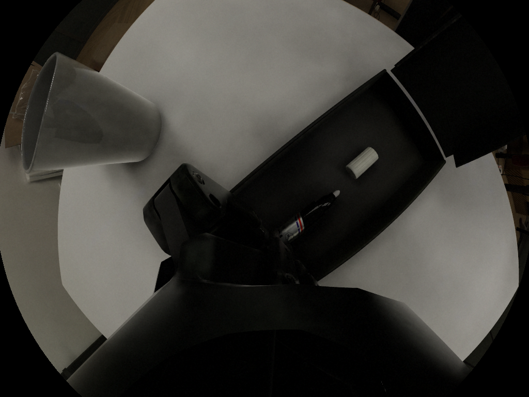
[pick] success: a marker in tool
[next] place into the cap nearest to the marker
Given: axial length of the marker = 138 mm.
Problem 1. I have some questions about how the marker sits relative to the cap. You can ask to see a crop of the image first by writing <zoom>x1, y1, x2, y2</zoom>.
<zoom>280, 140, 380, 240</zoom>
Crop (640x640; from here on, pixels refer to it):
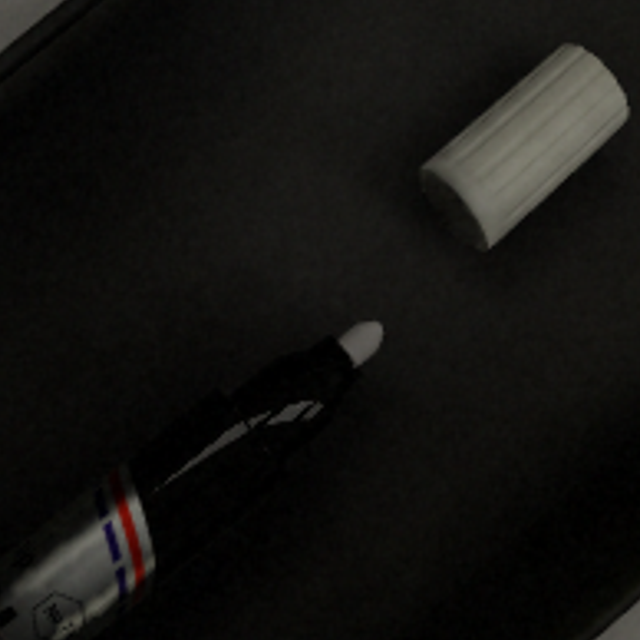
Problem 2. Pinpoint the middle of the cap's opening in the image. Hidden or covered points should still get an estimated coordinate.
(451, 211)
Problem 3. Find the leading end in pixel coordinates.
(381, 324)
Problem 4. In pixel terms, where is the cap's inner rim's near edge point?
(460, 202)
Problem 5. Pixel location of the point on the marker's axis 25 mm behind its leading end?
(229, 452)
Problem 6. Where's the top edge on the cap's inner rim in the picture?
(421, 176)
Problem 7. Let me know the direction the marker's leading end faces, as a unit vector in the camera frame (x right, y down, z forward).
[0.75, -0.63, -0.18]
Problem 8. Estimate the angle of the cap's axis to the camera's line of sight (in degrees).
74
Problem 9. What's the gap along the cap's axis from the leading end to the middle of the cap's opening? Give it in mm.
17.0 mm
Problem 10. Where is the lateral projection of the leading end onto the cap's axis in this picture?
(354, 294)
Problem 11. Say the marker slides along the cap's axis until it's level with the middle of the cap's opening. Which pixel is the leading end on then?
(479, 239)
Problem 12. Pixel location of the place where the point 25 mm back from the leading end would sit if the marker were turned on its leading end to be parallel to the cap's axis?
(228, 451)
